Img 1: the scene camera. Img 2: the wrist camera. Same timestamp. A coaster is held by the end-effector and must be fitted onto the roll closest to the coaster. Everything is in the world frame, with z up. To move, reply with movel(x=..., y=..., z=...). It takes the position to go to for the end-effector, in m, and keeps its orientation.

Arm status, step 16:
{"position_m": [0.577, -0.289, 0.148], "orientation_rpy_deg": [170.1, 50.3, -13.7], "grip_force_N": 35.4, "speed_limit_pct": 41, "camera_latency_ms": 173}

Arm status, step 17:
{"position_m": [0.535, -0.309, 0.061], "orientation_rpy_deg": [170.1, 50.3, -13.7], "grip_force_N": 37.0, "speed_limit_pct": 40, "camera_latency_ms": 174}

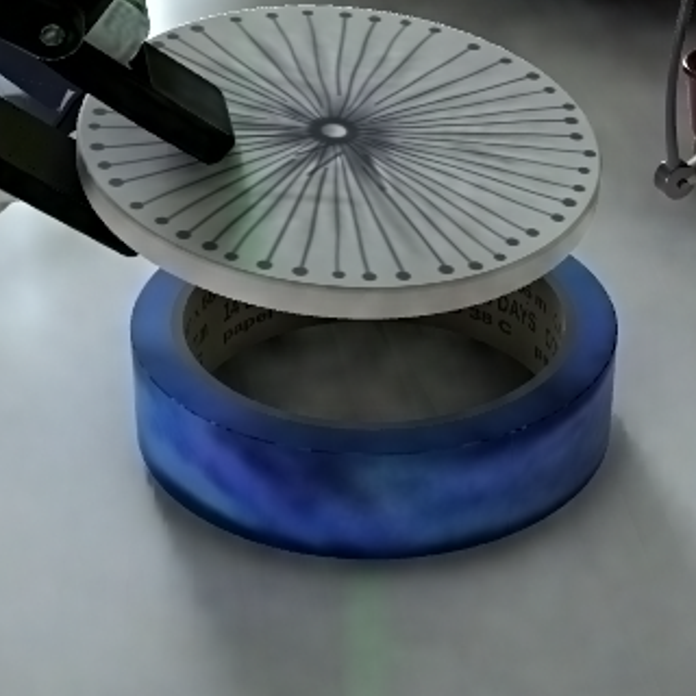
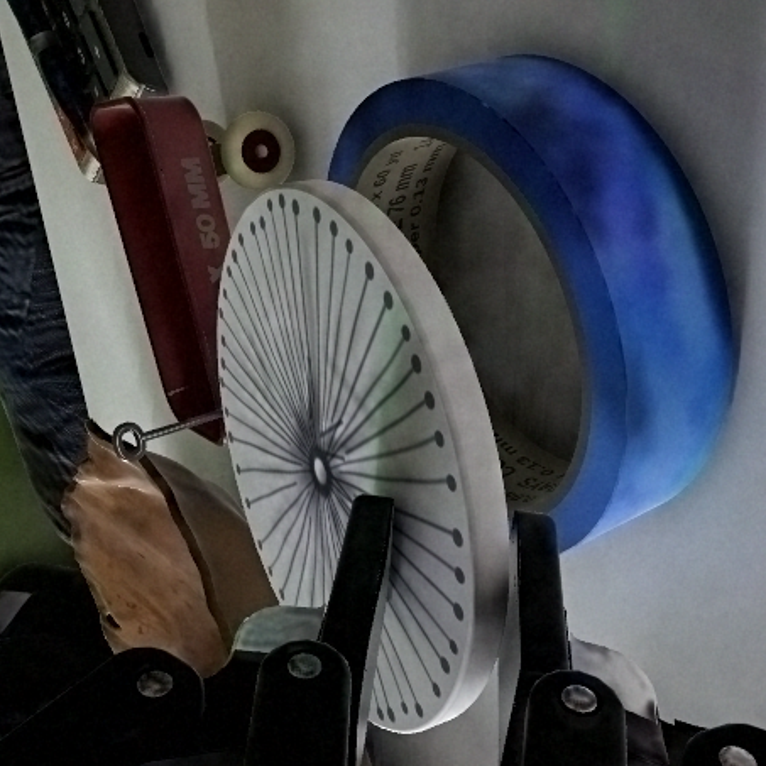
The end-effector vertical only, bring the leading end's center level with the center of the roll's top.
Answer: movel(x=0.535, y=-0.309, z=0.036)
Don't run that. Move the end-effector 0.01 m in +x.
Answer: movel(x=0.545, y=-0.309, z=0.061)
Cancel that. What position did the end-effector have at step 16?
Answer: [0.577, -0.289, 0.148]
